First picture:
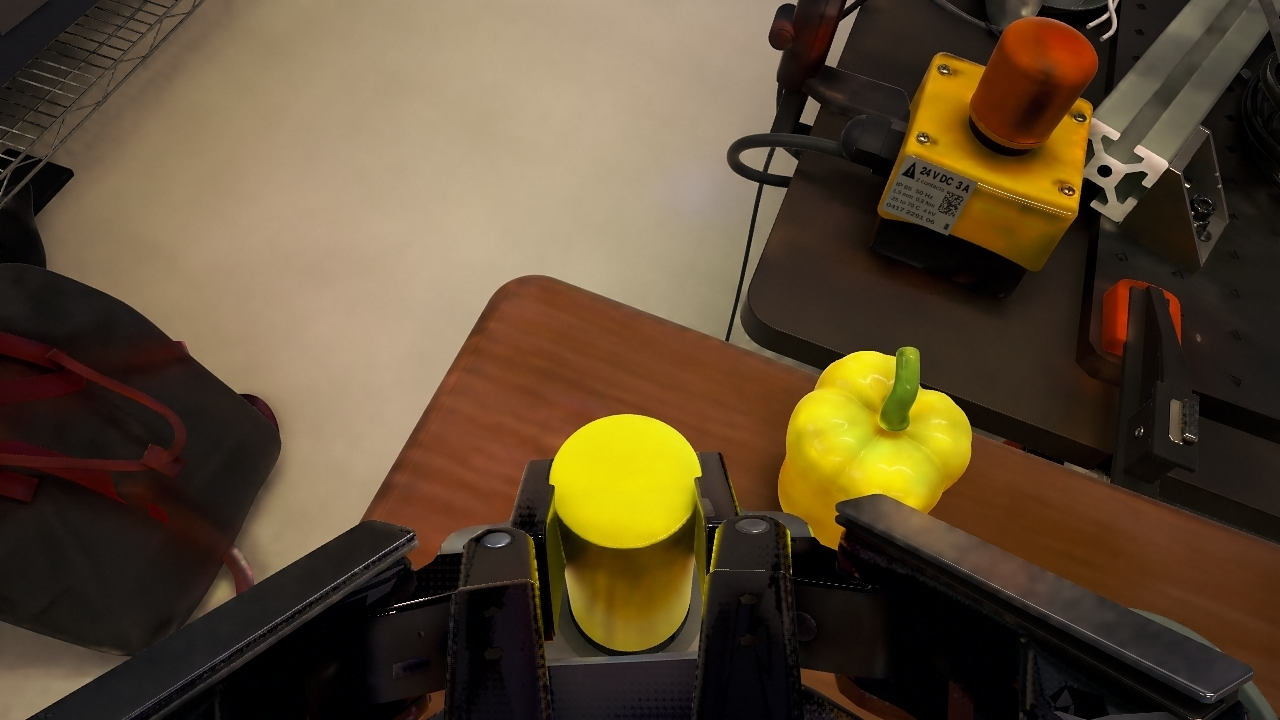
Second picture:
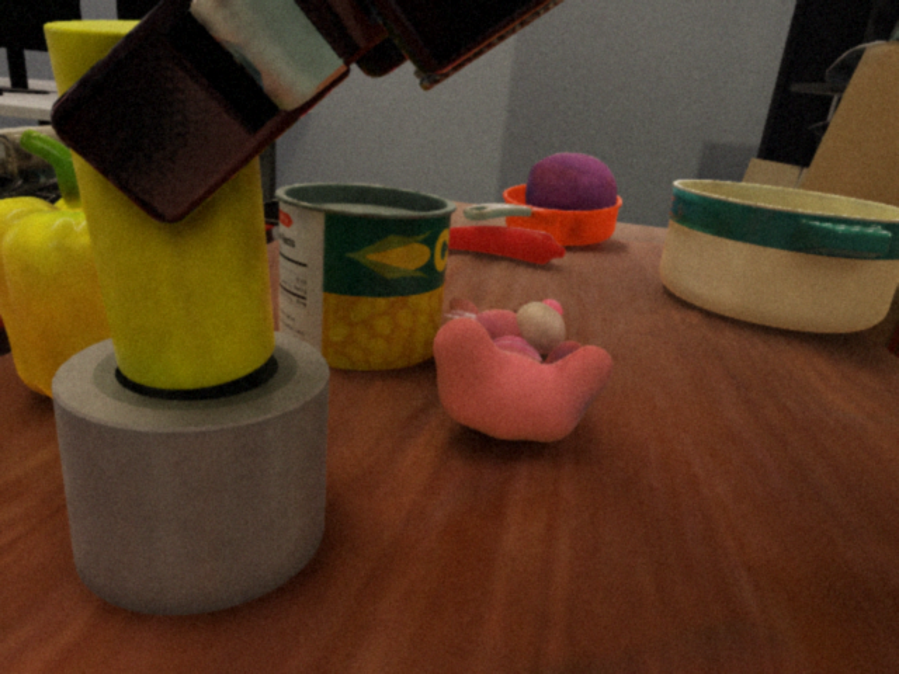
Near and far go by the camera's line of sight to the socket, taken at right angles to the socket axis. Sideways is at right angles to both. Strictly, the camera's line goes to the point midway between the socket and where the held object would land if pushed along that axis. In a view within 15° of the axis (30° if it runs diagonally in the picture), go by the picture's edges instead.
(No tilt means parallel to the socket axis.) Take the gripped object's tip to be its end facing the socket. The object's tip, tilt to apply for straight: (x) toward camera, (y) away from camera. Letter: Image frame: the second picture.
x
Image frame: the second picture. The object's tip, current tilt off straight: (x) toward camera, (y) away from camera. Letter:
y
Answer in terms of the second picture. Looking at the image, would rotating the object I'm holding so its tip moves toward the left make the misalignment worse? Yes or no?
No
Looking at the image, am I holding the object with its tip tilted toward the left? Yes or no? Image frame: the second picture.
No
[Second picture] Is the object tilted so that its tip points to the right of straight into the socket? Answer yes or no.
yes
